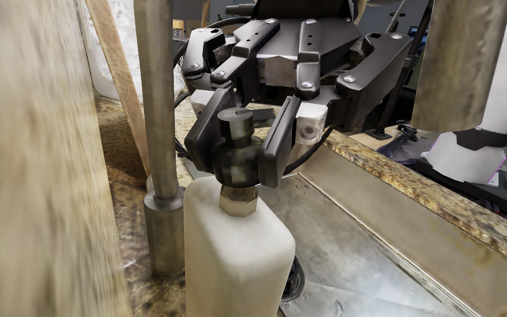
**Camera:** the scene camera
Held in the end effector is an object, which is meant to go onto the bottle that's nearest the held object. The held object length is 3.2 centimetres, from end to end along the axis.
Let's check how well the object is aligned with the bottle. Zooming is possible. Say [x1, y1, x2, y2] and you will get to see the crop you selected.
[190, 90, 320, 220]
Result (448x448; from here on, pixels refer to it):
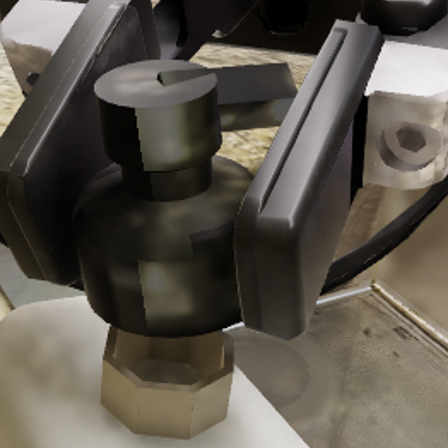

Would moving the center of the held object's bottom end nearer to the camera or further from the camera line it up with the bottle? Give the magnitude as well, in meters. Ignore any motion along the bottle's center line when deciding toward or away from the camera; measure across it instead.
0.000 m

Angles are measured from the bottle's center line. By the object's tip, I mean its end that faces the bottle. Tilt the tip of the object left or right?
Left

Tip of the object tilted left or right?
Right

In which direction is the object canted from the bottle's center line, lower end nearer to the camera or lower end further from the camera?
further

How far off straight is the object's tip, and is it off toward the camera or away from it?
6°, away from the camera

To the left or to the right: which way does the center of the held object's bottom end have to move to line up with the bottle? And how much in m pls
0.000 m

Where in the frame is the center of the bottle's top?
(170, 347)

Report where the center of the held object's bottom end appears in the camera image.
(180, 284)

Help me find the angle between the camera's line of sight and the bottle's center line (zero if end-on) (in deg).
52°

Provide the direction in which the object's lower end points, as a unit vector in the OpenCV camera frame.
[0.07, 0.81, 0.59]

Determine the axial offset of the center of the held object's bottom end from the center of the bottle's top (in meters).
0.011 m

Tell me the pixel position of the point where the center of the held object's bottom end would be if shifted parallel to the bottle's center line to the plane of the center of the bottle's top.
(173, 348)

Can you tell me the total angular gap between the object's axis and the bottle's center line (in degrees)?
12°
